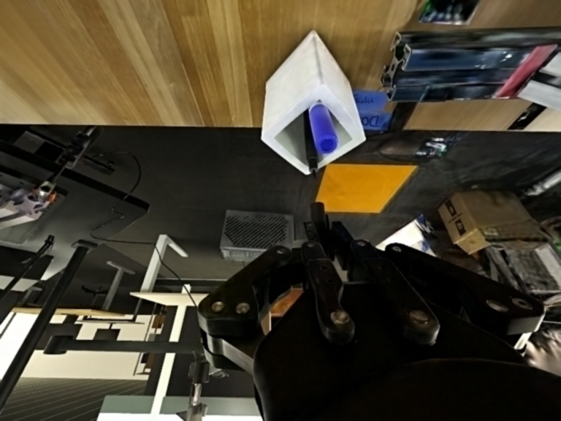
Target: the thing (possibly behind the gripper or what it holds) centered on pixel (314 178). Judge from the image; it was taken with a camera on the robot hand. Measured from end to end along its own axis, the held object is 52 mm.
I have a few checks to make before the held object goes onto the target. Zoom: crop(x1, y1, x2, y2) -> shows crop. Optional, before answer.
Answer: crop(270, 150, 370, 250)
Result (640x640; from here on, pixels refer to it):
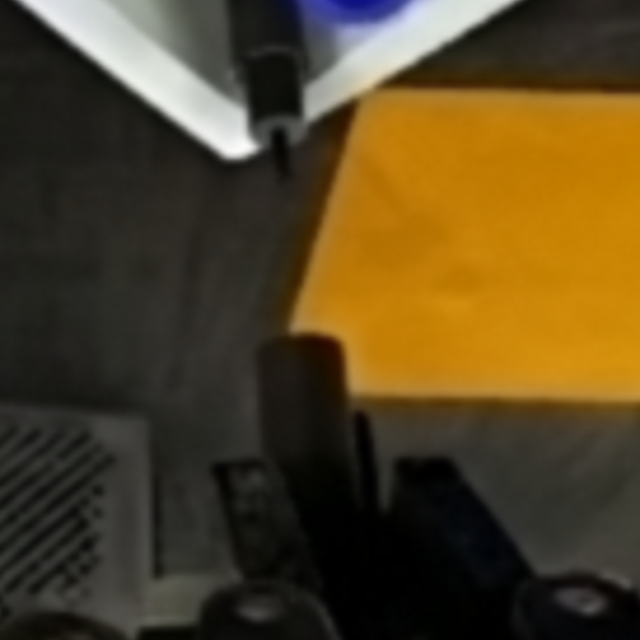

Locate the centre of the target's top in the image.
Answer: (283, 182)

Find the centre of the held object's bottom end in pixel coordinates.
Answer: (298, 351)

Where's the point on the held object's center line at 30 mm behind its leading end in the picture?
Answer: (318, 563)

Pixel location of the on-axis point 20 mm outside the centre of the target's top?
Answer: (293, 290)

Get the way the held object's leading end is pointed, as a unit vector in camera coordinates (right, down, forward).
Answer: [-0.02, -0.92, 0.39]

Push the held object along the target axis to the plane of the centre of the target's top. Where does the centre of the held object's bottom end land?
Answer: (283, 183)

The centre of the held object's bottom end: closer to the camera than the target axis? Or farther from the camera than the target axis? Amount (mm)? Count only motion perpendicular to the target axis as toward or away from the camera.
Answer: 0 mm

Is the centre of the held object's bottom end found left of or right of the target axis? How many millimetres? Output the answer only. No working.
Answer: 0 mm

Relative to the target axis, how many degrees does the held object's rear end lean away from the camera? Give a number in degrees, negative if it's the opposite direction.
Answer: 9.2

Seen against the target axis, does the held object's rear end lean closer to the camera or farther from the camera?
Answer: Farther

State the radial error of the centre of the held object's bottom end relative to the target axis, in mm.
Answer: 0 mm
